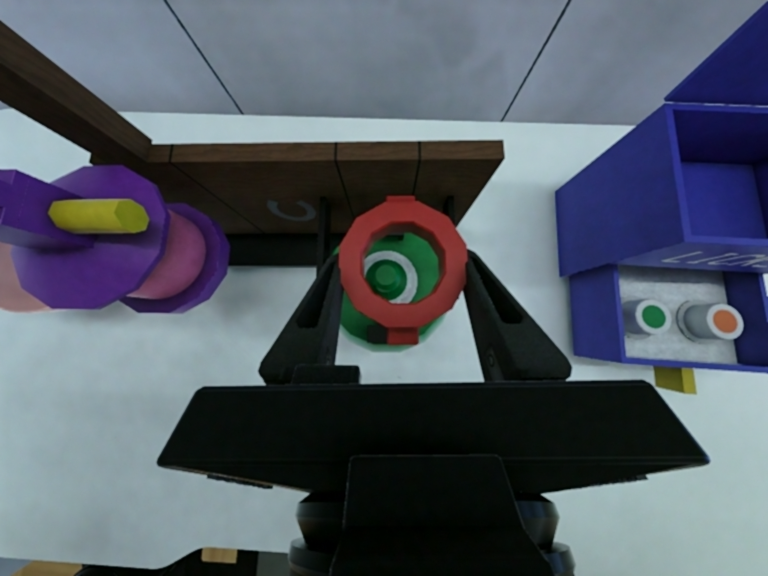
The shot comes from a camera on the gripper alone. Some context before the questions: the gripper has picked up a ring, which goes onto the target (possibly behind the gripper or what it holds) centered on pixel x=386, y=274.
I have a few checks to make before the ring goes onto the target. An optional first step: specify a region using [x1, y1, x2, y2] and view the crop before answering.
[310, 190, 560, 440]
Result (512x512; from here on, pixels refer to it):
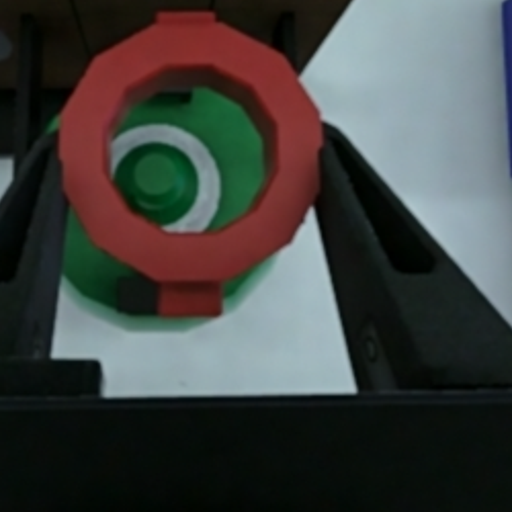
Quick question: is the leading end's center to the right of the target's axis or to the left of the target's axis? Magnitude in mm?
8.5 mm right
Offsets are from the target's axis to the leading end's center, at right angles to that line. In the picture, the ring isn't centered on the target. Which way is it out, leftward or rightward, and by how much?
Rightward, 8.5 mm
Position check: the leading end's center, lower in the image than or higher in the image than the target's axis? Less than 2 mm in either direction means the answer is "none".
lower
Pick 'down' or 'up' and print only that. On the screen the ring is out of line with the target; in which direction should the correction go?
up
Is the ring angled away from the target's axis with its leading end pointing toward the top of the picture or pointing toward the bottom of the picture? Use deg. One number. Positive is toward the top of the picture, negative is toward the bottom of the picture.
1
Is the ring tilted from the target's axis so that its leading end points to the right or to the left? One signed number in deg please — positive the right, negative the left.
0
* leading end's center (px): [187, 160]
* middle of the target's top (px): [155, 173]
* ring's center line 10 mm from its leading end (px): [189, 151]
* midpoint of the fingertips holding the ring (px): [186, 140]
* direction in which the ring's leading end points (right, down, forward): [0.02, 0.14, 0.99]
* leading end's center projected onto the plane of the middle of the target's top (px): [181, 184]
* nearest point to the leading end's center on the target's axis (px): [154, 147]
